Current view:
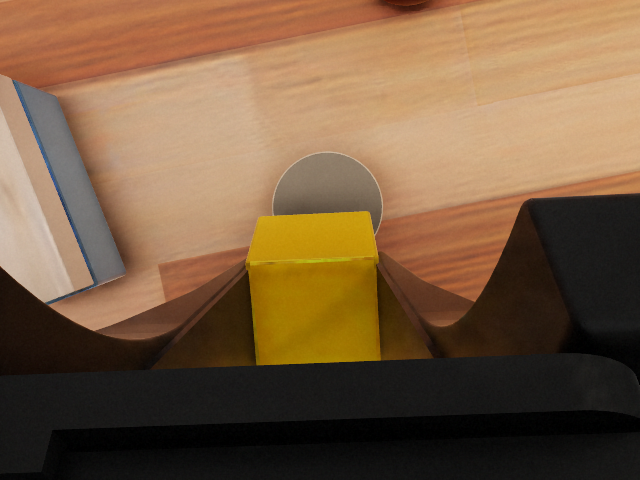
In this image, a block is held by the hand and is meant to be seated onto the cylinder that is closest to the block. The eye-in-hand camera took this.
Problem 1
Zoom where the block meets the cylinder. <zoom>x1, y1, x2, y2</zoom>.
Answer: <zoom>170, 100, 500, 430</zoom>
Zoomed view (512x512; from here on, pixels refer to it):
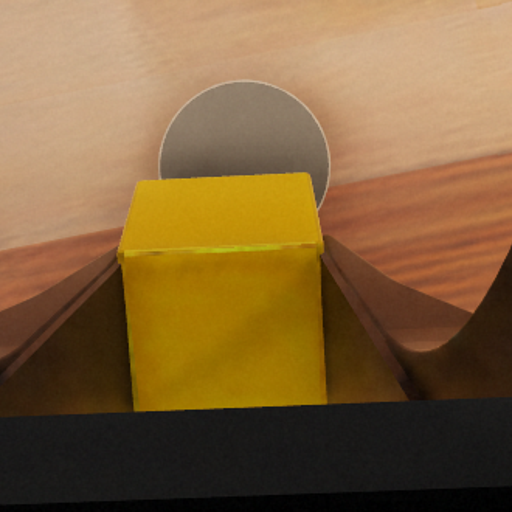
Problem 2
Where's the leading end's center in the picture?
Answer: (228, 257)
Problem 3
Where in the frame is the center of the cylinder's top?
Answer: (244, 166)
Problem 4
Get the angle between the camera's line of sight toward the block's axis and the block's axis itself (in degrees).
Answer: 24.3 deg
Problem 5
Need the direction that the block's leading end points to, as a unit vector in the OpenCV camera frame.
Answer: [0.01, -0.37, 0.93]
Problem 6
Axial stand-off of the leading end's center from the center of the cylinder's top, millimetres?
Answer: Unclear when looking along the axis: about 0 to 12 mm. A side view would help.
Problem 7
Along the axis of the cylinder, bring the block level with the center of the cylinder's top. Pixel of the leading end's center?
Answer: (228, 253)
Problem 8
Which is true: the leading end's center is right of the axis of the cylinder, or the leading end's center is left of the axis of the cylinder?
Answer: Left
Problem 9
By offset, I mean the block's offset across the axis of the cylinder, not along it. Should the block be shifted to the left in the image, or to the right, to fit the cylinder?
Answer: It should be shifted to the right.
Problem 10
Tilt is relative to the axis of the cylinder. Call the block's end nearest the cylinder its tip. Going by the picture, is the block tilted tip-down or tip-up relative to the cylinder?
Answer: tip-up
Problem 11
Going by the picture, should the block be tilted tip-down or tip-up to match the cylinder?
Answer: tip-down
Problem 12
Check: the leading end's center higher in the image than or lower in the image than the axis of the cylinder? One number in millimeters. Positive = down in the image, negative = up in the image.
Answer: 15.2
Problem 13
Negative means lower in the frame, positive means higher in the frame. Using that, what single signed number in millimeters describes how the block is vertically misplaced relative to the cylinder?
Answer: -15.2 mm
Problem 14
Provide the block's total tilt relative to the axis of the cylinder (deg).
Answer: 18.5 deg
